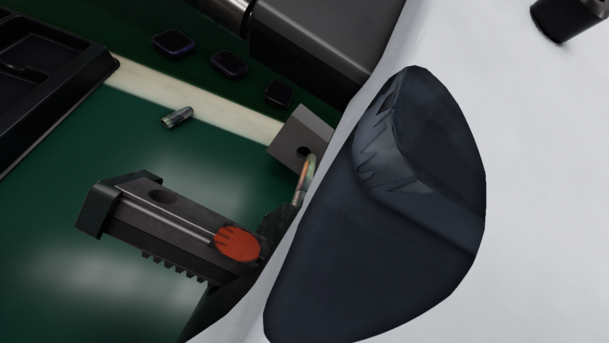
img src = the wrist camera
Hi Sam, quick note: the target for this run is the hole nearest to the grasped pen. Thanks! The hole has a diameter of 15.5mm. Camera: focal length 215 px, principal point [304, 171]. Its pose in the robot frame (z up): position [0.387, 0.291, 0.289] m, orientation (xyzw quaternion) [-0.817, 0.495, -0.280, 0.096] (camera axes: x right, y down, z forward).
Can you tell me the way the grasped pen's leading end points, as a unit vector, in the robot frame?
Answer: [0.89, 0.01, -0.45]

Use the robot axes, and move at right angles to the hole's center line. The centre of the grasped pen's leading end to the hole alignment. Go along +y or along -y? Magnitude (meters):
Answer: +y, 0.008 m

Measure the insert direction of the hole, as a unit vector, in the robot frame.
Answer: [0.88, 0.00, -0.47]

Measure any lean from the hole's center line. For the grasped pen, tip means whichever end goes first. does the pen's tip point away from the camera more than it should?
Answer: no

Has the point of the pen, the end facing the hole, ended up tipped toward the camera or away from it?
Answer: Toward the camera

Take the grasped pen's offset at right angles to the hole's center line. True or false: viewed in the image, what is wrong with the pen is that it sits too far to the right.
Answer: True

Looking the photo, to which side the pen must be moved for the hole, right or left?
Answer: Left
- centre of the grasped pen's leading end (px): [311, 157]
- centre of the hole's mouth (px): [303, 153]
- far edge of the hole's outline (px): [301, 160]
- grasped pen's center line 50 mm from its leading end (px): [304, 185]
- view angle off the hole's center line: 25°
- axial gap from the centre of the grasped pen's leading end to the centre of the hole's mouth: 0.004 m
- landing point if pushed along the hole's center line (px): [312, 155]
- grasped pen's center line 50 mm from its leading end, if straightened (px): [304, 183]
